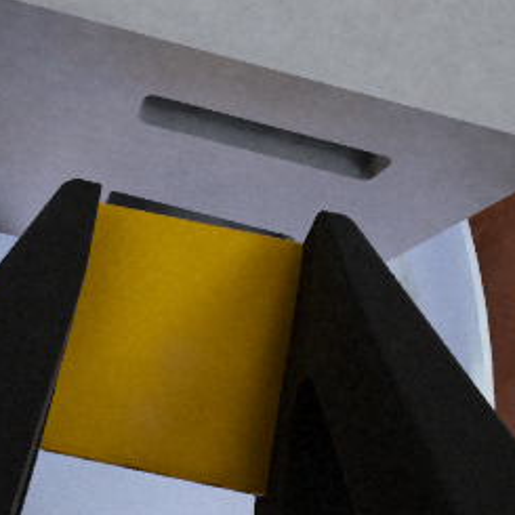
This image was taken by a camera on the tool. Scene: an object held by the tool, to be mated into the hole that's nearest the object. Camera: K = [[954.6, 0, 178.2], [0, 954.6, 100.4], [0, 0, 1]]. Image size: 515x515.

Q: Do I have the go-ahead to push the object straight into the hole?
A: No. Tilt the object's tail end 4° nearer to the camera, pivoting on its leading end. Turn it 7° clockwise, as seen from its tail end. Shift the object 4 mm to the right. Then guide it straight in.
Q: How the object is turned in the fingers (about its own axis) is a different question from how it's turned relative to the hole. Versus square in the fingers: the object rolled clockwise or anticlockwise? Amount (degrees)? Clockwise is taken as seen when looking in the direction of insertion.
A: 7° anticlockwise
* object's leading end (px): (198, 225)
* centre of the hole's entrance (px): (262, 139)
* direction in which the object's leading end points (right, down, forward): [0.19, -0.93, 0.32]
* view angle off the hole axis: 69°
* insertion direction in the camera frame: [0.21, -0.90, 0.38]
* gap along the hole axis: 10 mm
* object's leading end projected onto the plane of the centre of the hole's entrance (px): (218, 130)
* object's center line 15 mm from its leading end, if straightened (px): (165, 382)
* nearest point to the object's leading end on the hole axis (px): (244, 235)
